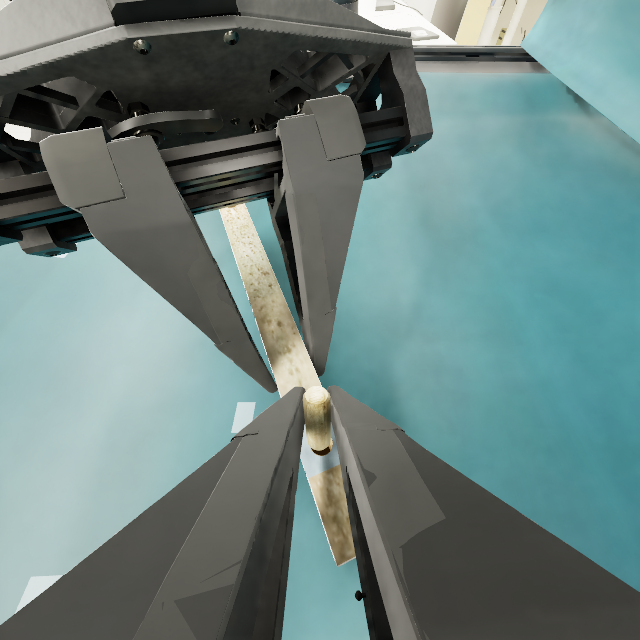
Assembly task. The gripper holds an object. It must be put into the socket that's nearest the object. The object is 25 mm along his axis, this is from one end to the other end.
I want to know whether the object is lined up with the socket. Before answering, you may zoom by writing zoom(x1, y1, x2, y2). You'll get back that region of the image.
zoom(260, 390, 380, 510)
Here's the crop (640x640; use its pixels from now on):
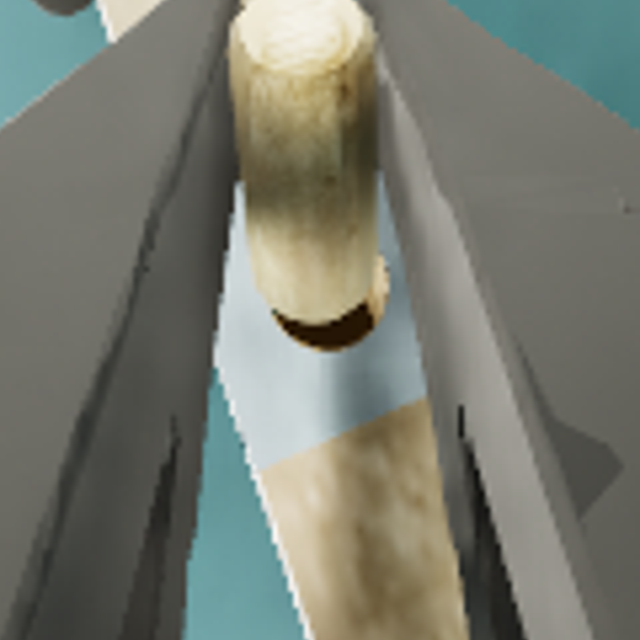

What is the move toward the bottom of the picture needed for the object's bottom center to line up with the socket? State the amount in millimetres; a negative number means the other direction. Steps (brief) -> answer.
Bottom at [314, 273], socket at [327, 284]
Gap along the axis ≈ 4.8 mm
Pushed straight in, it lands at [314, 290]
Its miss has a component of 6.1 px toward the bottom of the picture
Scale that way ≈ 16.23 px/mm
Offset = 6.1 / 16.23 = 0.4 mm
So: -0.4

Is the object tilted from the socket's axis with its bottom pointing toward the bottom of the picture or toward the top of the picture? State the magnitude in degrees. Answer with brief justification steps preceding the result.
Bottom at [314, 273]
20 mm back along its center line: [304, 80]
If it were straight, that would be at [311, 184]
The difference has a component of 108.4 px toward the top of the picture
At about 18.75 px/mm, that's 108.4 / 18.75 = 5.8 mm
Its top leans asin(5.8 / 20) = 17° that way, so its bottom points toward the bottom of the picture
So: Down, 17°

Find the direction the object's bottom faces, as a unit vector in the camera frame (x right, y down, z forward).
[0.03, 0.79, 0.61]

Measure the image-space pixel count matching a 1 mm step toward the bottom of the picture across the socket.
16.2
